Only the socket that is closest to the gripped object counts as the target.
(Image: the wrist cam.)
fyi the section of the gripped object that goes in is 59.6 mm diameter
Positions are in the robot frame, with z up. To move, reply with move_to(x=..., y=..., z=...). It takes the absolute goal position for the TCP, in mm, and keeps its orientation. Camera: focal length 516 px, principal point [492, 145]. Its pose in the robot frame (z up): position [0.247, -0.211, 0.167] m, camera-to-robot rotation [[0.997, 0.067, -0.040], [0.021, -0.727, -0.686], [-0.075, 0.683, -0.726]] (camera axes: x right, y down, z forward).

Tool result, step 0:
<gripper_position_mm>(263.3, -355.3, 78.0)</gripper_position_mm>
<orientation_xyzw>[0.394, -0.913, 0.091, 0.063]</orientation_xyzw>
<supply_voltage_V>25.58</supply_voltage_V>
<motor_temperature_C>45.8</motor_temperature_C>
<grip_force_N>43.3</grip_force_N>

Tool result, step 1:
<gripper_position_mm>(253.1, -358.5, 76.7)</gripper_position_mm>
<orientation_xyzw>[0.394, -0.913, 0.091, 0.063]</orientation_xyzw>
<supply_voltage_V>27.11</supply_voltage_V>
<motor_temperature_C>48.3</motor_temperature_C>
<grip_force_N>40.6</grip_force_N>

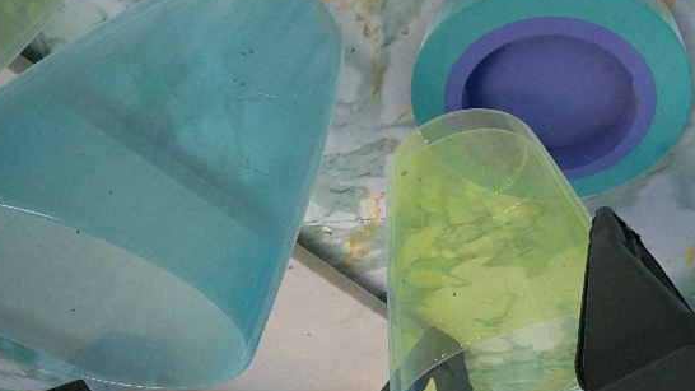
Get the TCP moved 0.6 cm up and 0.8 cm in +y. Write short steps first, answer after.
Now at (253.1, -358.5, 76.7)
Move by (0.0, 8.0, 6.0)
x: 253.1 + 0.0 = 253.1
y: -358.5 + 8.0 = -350.5
z: 76.7 + 6.0 = 82.7
So: move_to(x=253.1, y=-350.5, z=82.7)
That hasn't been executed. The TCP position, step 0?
(263.3, -355.3, 78.0)
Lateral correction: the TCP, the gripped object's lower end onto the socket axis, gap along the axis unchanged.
move_to(x=282.9, y=-339.7, z=76.7)
